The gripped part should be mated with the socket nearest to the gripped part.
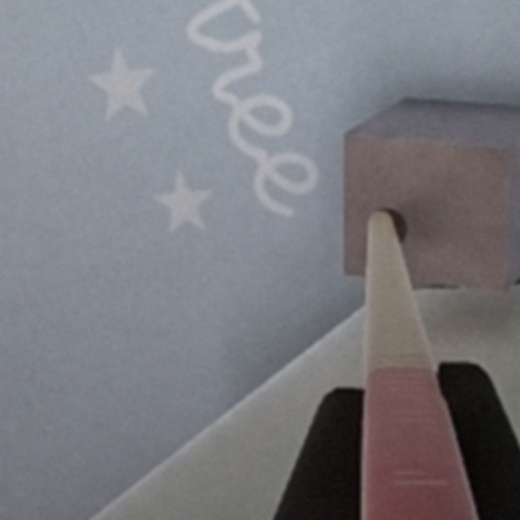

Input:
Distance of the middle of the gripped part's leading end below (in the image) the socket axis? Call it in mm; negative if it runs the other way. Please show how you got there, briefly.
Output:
Leading end at (380, 223), socket at (388, 227)
Gap along the axis ≈ 3.8 mm
Pushed straight in, it lands at (388, 217)
Its miss has a component of 10.5 px toward the top of the picture
Scale that way ≈ 5.64 px/mm
Offset = 10.5 / 5.64 = 1.9 mm
Answer: -1.9
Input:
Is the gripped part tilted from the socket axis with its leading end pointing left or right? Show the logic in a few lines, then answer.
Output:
Leading end at (380, 223)
50 mm back along its center line: (384, 253)
If it were straight, that would be at (252, 323)
The difference has a component of 119.6 px right
At about 6.63 px/mm, that's 119.6 / 6.63 = 18.0 mm
Its rear end leans asin(18.0 / 50) = 21° that way, so its leading end points left
Answer: left
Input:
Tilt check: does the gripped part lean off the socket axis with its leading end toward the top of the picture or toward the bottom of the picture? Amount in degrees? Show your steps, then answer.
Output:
Leading end at (380, 223)
50 mm back along its center line: (384, 253)
If it were straight, that would be at (252, 323)
The difference has a component of 72.0 px toward the top of the picture
At about 7.07 px/mm, that's 72.0 / 7.07 = 10.2 mm
Its rear end leans asin(10.2 / 50) = 12° that way, so its leading end points toward the bottom of the picture
Answer: down, 12°
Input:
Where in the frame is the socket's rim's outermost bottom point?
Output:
(388, 247)
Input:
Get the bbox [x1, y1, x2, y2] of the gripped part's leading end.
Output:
[368, 210, 392, 235]
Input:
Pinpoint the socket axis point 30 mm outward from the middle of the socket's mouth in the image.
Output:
(320, 282)
